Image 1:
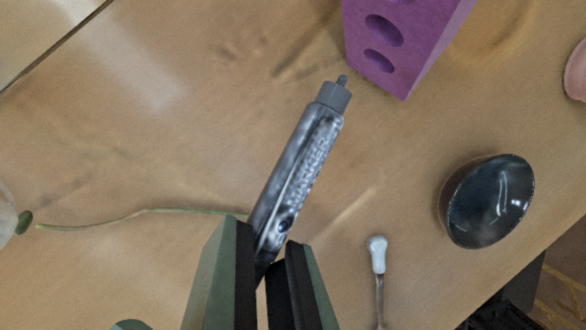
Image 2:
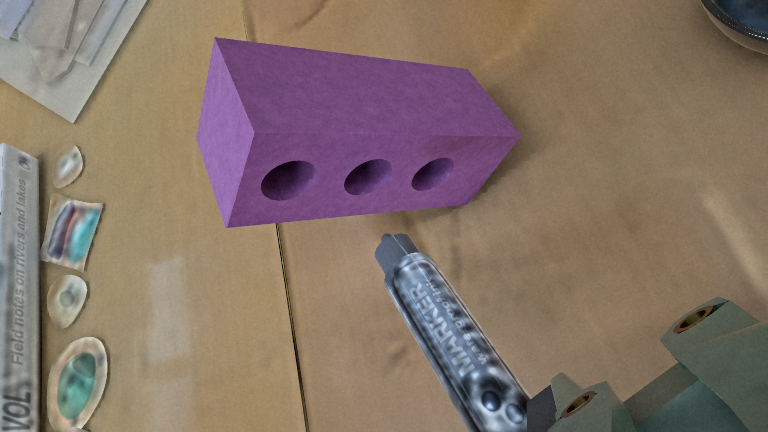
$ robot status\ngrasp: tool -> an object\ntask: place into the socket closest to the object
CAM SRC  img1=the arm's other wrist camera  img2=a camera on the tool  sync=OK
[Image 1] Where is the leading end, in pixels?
(344, 75)

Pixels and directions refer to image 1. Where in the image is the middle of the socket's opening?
(383, 31)

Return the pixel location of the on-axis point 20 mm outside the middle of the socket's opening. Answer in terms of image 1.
(357, 66)

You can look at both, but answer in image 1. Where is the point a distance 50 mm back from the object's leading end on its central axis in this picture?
(294, 173)

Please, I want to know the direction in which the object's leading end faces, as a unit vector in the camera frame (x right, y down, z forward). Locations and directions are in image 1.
[0.45, -0.89, 0.03]

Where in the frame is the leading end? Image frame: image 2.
(384, 235)

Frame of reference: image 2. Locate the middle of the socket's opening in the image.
(368, 177)

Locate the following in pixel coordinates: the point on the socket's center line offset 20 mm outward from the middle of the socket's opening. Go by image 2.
(389, 215)

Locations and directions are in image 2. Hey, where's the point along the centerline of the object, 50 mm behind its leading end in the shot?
(454, 344)

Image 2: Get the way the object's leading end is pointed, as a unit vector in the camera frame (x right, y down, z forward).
[-0.43, -0.64, 0.64]

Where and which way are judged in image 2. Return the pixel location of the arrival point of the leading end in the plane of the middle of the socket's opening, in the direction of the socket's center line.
(354, 179)

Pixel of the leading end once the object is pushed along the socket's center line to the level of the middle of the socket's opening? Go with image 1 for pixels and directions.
(383, 23)

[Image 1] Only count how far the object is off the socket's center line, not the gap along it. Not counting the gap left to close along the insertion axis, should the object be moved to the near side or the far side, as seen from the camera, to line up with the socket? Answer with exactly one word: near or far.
far

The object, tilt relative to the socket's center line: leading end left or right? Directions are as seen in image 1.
left

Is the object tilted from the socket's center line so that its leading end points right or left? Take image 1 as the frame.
left

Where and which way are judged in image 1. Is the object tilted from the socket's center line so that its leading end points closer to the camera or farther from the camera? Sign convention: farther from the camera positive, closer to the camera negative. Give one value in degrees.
7

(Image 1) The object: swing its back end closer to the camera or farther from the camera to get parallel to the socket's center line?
farther
